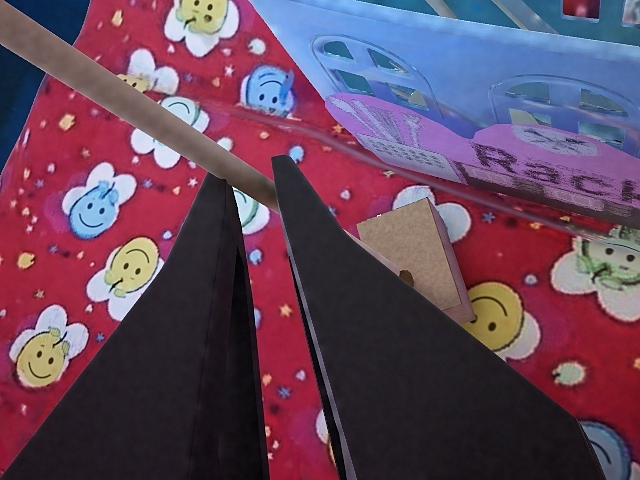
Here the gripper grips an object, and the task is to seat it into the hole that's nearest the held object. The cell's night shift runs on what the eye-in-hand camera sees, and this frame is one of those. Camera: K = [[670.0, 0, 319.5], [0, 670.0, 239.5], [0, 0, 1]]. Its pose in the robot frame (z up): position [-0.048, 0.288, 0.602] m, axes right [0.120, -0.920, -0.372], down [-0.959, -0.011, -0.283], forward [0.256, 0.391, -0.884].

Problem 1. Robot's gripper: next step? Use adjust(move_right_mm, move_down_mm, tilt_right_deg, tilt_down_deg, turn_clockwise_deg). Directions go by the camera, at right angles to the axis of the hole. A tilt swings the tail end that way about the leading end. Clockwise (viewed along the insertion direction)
adjust(-3.3, -2.9, -1, -5, 0)
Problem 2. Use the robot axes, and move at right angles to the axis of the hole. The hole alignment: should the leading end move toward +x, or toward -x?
+x
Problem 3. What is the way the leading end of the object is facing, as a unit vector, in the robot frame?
[0.08, 0.03, -1.00]
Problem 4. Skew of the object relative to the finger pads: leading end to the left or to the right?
Right
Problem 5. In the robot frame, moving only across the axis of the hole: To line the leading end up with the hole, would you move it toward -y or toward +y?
+y
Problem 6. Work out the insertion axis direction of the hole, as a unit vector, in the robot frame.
[0.00, 0.00, -1.00]
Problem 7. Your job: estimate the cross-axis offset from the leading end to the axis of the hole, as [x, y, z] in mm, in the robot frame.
[2.5, 3.6, 0.0]
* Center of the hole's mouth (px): (402, 282)
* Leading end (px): (392, 272)
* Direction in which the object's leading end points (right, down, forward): [0.35, 0.21, 0.91]
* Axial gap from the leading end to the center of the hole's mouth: 24 mm
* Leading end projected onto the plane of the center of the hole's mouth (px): (411, 289)
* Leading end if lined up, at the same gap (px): (382, 264)
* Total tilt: 5 degrees
